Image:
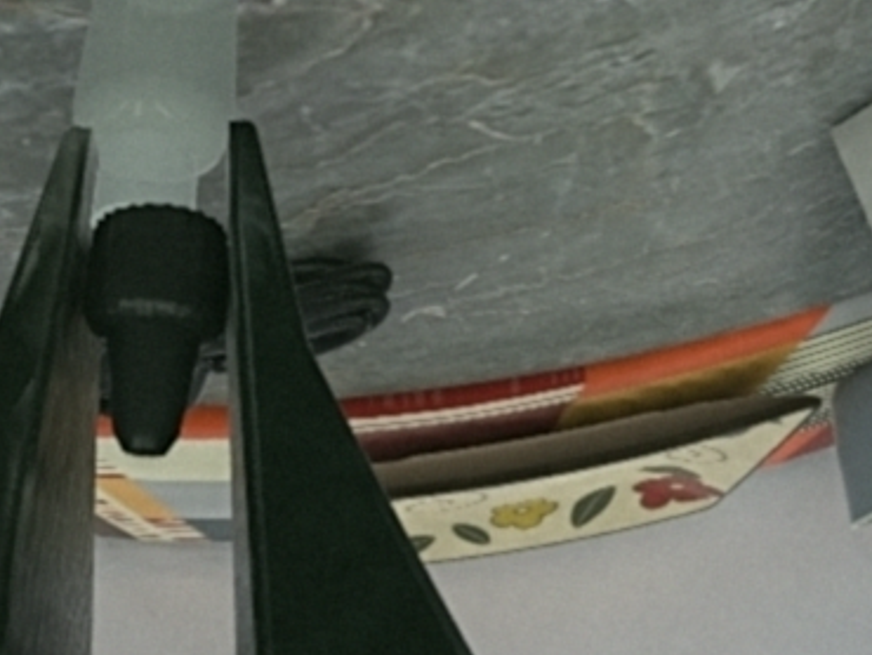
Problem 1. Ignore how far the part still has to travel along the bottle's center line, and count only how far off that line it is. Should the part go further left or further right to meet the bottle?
left

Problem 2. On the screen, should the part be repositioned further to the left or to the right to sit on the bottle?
It should be repositioned further to the left.
